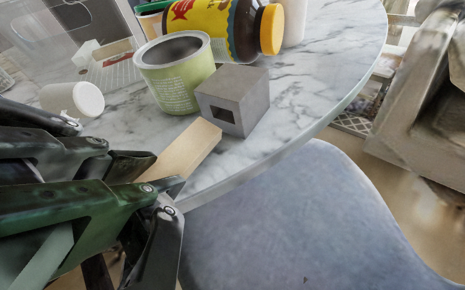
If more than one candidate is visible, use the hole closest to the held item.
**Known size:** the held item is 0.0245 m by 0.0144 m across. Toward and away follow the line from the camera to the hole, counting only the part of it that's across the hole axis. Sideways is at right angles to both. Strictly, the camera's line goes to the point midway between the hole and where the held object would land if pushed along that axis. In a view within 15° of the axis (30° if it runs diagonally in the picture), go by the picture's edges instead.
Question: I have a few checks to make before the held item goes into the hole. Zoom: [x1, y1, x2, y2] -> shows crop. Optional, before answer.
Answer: [120, 50, 250, 180]
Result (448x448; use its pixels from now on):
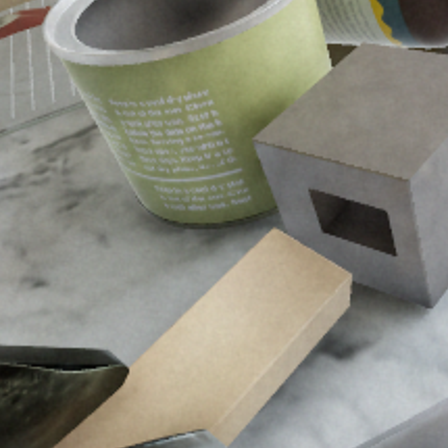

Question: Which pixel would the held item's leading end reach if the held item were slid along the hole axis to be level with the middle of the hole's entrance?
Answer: (350, 225)

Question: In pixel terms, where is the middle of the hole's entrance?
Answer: (352, 222)

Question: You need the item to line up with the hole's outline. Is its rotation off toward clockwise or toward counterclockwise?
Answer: It's off toward clockwise.

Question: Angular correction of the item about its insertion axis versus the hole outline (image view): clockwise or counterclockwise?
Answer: counterclockwise

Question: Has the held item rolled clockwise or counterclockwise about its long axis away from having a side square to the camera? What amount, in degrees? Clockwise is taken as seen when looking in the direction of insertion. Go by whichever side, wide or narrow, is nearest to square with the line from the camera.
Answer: 24° counterclockwise

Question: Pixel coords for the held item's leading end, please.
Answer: (313, 266)

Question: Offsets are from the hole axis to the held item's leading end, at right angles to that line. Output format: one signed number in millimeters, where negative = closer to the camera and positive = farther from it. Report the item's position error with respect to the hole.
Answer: 2

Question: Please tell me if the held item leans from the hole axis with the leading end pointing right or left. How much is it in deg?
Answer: 1° right

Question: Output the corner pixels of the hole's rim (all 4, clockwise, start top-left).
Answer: (307, 187), (387, 210), (397, 257), (322, 232)

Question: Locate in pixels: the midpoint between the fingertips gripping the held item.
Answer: (145, 433)
